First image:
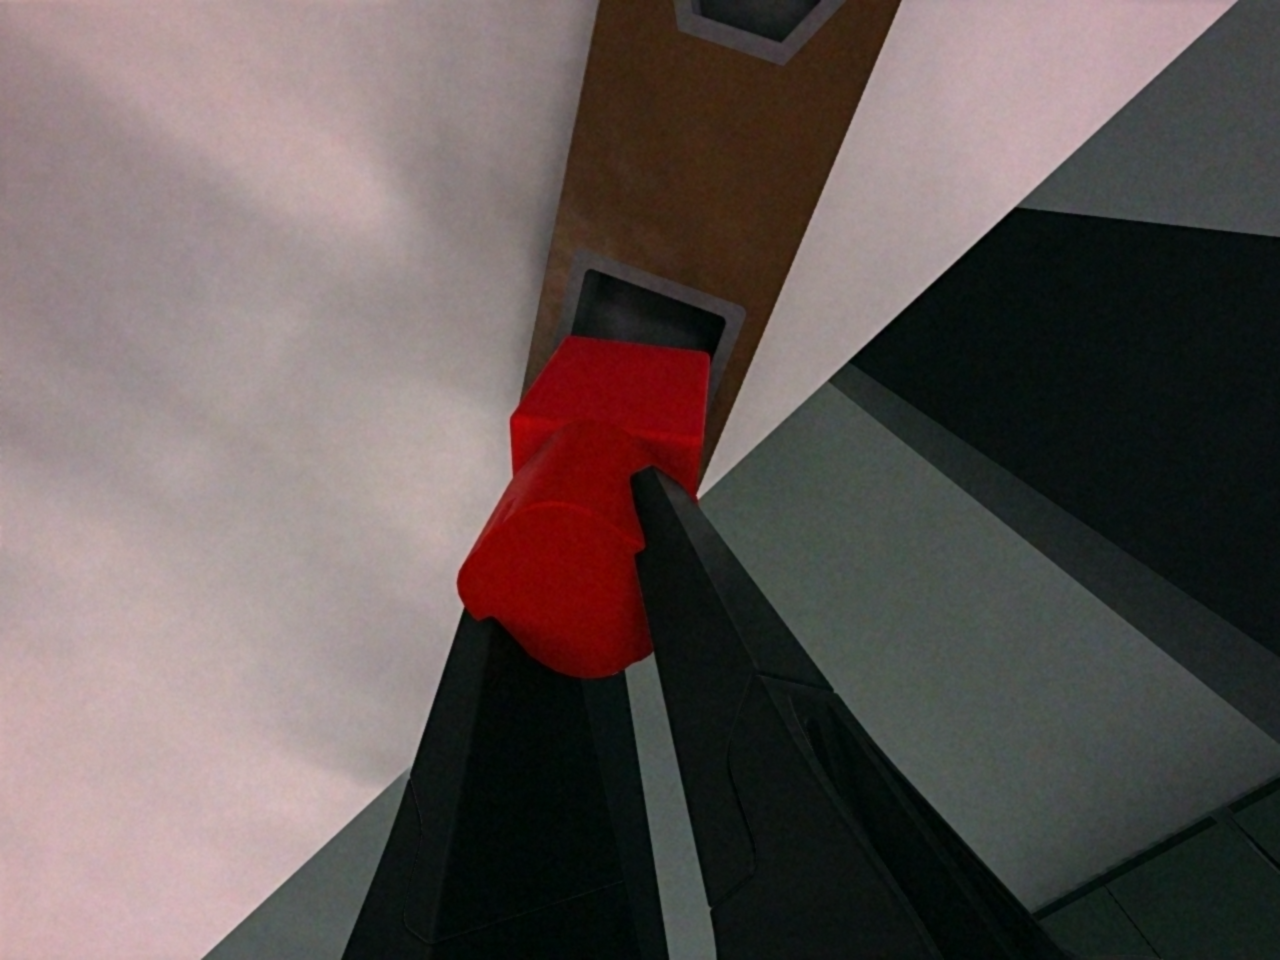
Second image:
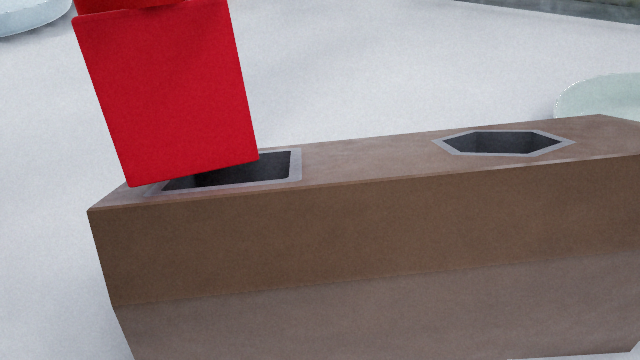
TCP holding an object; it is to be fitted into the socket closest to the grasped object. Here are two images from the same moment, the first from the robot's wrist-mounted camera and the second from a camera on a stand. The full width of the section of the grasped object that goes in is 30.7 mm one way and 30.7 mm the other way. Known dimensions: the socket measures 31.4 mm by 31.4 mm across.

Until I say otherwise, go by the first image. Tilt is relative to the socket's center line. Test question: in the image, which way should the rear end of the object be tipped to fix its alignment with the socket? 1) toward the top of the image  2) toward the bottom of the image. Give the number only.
1
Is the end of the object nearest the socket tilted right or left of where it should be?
left
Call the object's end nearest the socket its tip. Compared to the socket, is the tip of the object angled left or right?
Left.
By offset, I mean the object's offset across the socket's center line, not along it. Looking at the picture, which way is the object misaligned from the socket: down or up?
Down
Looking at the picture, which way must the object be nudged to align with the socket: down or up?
Up
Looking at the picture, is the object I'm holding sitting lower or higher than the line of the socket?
lower
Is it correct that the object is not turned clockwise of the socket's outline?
Yes
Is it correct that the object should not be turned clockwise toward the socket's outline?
No
